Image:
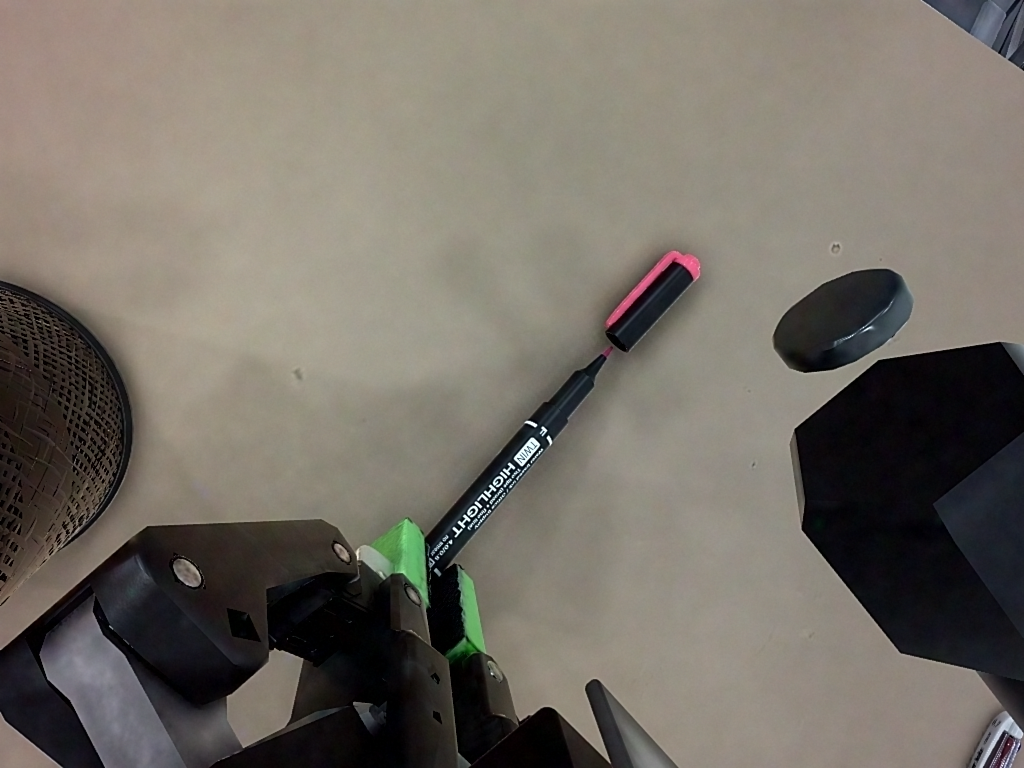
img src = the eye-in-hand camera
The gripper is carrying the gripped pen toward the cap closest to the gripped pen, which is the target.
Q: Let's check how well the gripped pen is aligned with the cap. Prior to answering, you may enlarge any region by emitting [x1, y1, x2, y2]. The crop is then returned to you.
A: [540, 320, 640, 420]
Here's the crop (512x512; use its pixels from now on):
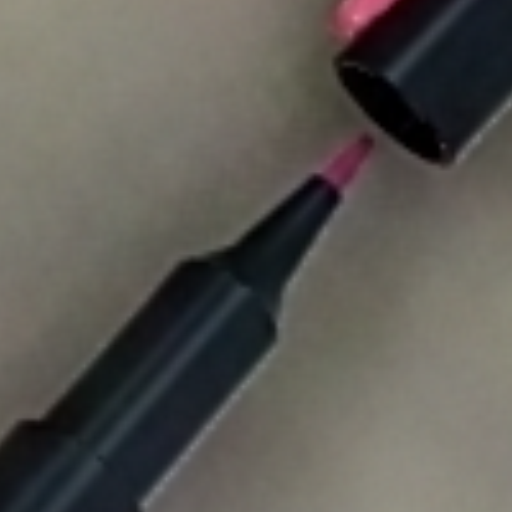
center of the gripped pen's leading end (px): (370, 136)
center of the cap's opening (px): (391, 113)
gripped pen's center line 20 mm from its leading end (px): (185, 351)
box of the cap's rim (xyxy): [342, 66, 441, 159]
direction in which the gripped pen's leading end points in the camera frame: [0.63, -0.69, 0.35]
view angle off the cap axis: 76 degrees
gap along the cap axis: 2.6 mm
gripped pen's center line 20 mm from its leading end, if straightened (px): (161, 359)
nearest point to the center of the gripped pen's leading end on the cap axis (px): (365, 141)
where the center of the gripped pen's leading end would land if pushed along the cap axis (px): (397, 108)
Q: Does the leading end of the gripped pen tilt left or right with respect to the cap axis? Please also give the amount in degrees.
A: 2 degrees left
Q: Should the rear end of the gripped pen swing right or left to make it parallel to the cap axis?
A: left
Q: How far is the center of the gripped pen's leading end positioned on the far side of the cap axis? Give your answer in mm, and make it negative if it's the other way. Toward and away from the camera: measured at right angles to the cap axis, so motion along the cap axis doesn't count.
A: -1.9
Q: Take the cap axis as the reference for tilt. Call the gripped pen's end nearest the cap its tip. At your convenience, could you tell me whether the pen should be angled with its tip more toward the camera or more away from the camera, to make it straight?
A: Toward
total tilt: 15 degrees
